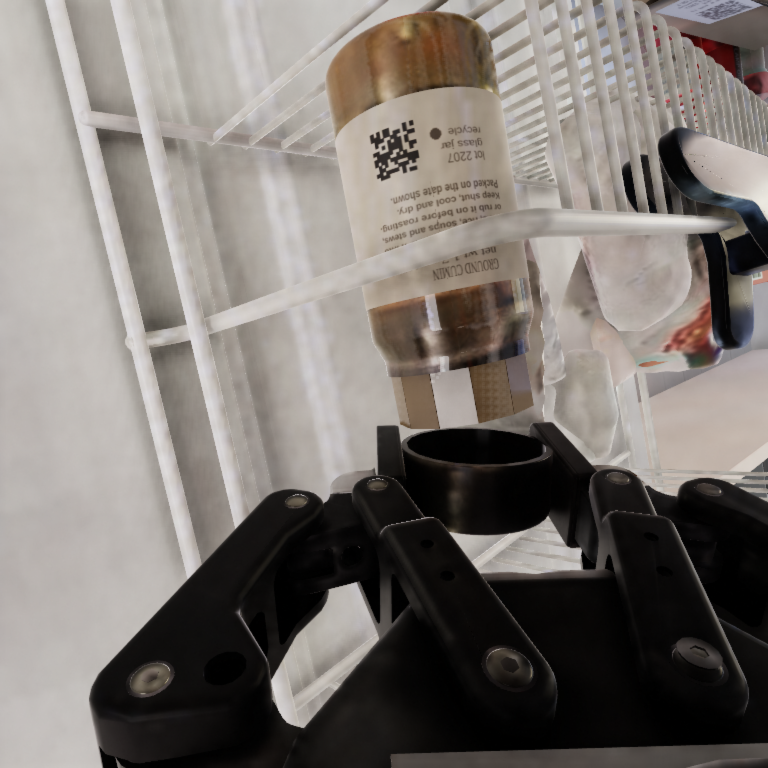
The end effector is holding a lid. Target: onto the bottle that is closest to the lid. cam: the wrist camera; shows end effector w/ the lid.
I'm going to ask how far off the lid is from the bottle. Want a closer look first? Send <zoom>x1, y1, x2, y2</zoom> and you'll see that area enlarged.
<zoom>400, 320, 620, 540</zoom>
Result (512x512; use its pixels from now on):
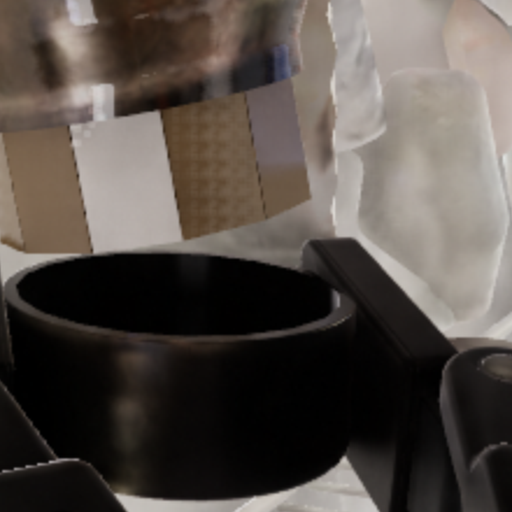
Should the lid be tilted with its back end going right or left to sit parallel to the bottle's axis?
right
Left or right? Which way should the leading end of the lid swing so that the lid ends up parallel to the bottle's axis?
left
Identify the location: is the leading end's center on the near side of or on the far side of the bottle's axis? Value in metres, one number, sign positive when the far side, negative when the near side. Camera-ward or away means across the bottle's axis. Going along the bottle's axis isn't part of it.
+0.003
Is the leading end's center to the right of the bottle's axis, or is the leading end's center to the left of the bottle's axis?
right
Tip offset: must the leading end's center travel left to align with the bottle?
yes
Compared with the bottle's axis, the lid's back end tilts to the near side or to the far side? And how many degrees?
2 degrees to the far side
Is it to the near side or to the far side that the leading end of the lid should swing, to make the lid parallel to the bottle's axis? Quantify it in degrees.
2 degrees to the far side
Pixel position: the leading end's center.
(174, 289)
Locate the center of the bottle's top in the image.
(155, 214)
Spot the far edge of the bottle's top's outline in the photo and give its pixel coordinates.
(151, 191)
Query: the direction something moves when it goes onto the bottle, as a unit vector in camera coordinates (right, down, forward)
[-0.19, -0.98, -0.09]
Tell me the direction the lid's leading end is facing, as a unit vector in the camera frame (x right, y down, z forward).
[-0.01, -0.99, -0.15]
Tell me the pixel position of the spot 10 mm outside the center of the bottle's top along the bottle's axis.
(169, 292)
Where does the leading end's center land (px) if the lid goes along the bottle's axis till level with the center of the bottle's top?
(160, 210)
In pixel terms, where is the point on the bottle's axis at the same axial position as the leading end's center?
(170, 294)
